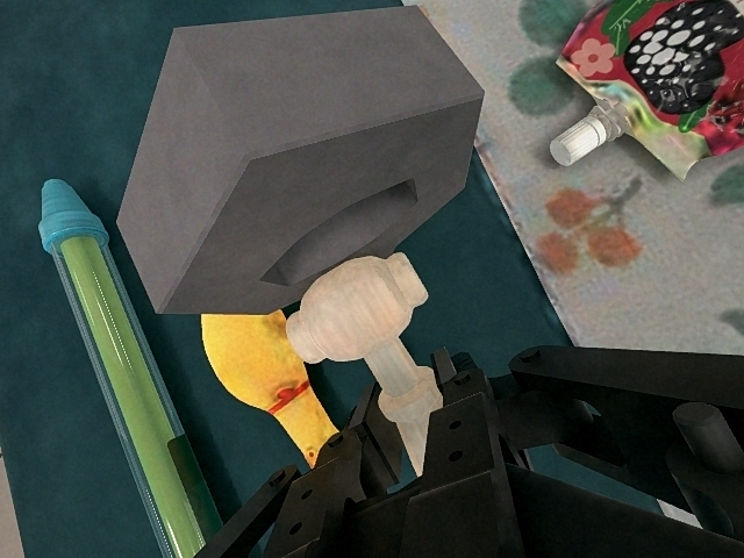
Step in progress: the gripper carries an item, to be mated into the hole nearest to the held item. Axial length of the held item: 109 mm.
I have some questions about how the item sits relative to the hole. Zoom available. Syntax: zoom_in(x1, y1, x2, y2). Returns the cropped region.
zoom_in(100, 90, 540, 530)
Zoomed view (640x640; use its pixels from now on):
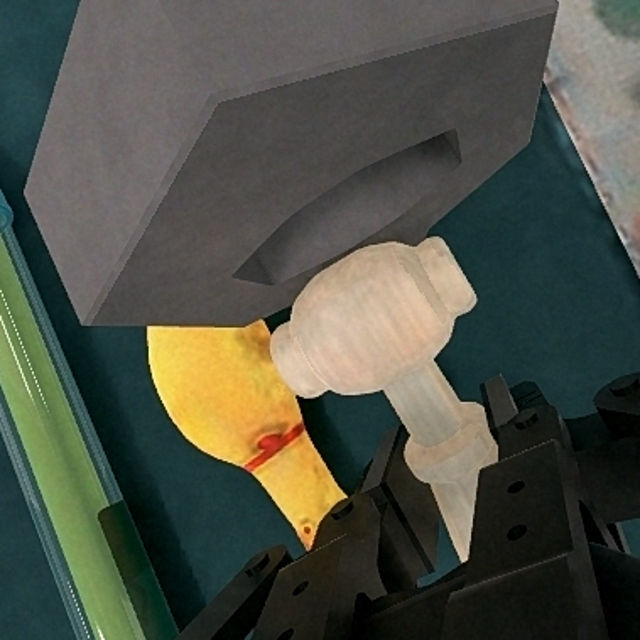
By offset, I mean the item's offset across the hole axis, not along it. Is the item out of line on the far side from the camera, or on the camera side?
On the far side from the camera, 13 mm.
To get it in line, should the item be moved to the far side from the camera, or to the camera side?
To the camera side, 13 mm.
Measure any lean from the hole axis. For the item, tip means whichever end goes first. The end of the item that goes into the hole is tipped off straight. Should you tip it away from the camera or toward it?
away
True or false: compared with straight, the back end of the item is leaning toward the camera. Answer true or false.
false
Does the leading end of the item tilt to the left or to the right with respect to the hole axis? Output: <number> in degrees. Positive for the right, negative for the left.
-1
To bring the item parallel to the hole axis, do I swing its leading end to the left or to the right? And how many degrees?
right, 1 deg
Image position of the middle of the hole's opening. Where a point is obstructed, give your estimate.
[353, 216]
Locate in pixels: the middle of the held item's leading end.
[337, 261]
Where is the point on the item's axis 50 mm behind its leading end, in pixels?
[444, 432]
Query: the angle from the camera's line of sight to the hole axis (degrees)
70 deg
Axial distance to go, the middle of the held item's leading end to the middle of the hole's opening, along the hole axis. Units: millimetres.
3 mm
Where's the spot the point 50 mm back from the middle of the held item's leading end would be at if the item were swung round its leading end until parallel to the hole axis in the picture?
[453, 460]
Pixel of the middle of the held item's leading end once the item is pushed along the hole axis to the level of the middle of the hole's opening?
[331, 251]
